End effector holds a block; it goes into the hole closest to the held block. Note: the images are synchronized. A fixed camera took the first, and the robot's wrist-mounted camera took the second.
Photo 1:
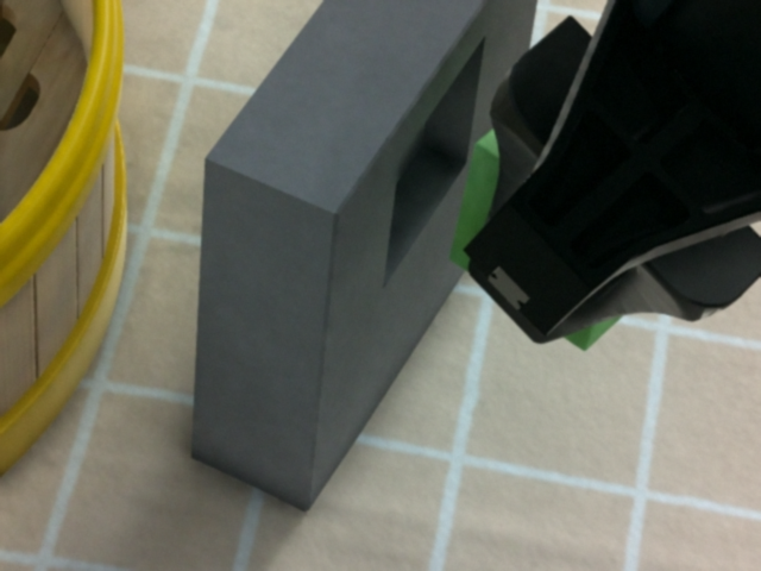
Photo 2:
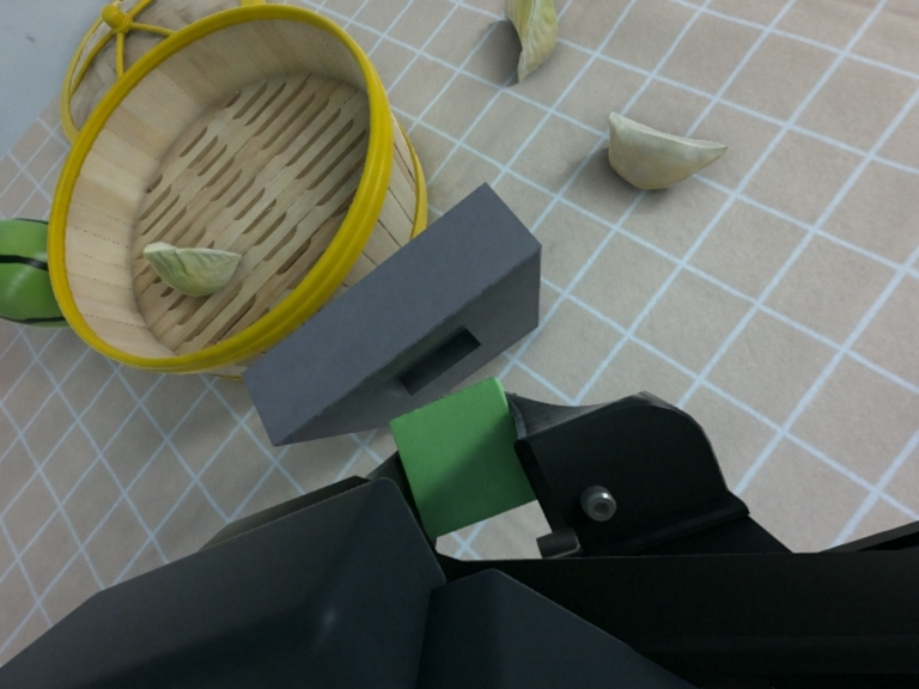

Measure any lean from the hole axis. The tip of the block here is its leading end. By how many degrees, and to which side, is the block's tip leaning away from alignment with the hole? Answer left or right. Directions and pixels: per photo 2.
12 degrees, right
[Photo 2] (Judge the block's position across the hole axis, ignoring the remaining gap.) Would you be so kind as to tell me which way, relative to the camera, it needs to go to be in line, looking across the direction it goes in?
Away from the camera
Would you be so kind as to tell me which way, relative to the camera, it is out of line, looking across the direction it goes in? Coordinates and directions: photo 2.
Toward the camera
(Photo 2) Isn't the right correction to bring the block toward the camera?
No
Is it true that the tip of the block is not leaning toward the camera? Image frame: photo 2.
No
